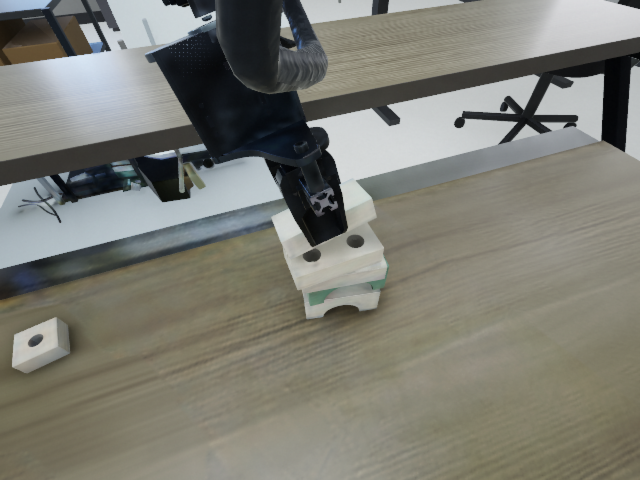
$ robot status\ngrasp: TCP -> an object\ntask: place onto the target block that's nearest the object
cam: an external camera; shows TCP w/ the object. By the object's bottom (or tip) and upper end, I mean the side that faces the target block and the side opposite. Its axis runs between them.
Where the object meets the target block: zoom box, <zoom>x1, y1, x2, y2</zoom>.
<zoom>270, 160, 450, 340</zoom>
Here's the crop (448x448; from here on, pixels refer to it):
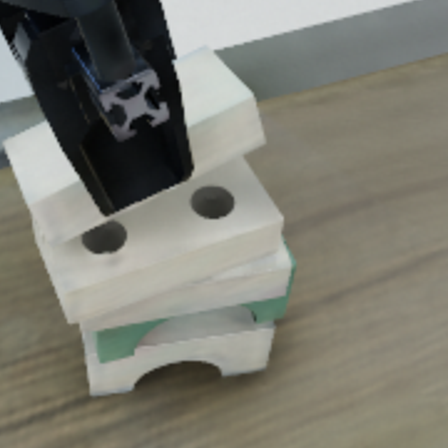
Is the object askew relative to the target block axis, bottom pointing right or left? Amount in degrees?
16° right
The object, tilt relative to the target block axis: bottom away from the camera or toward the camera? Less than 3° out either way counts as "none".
Toward
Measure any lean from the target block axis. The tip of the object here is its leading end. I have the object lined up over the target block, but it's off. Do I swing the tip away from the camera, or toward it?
Away from the camera.
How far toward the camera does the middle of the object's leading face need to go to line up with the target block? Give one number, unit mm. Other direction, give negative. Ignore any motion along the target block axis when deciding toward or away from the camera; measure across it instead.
7.8
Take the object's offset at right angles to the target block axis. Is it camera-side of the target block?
No.
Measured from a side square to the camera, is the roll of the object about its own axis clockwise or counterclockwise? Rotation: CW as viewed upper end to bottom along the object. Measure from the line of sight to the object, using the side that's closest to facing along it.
Counterclockwise
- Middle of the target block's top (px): (155, 212)
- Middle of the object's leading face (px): (140, 164)
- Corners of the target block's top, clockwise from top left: (27, 204), (234, 141), (287, 219), (63, 294)
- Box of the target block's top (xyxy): [27, 141, 287, 294]
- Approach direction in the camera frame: [0.03, 0.65, 0.76]
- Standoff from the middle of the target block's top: 9.5 mm
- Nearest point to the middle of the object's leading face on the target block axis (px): (155, 187)
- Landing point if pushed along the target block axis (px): (141, 189)
